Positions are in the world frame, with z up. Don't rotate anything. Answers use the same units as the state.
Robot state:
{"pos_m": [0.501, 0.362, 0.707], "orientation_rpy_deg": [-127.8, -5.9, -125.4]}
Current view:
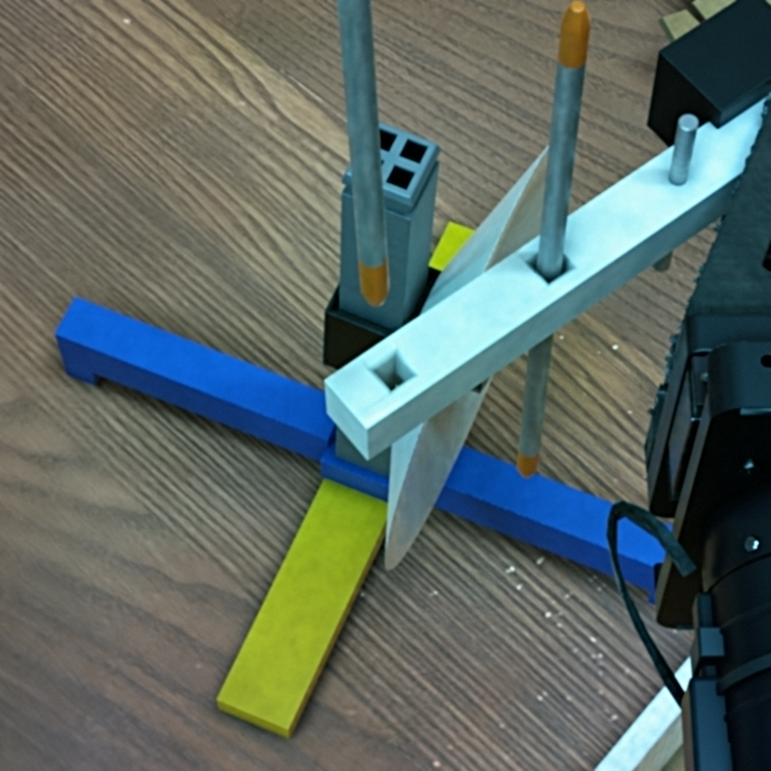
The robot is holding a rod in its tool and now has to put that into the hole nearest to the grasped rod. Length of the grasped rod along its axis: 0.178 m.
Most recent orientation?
[-127.8, -5.9, -125.4]
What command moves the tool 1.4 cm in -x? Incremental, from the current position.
[-0.014, 0.000, 0.000]
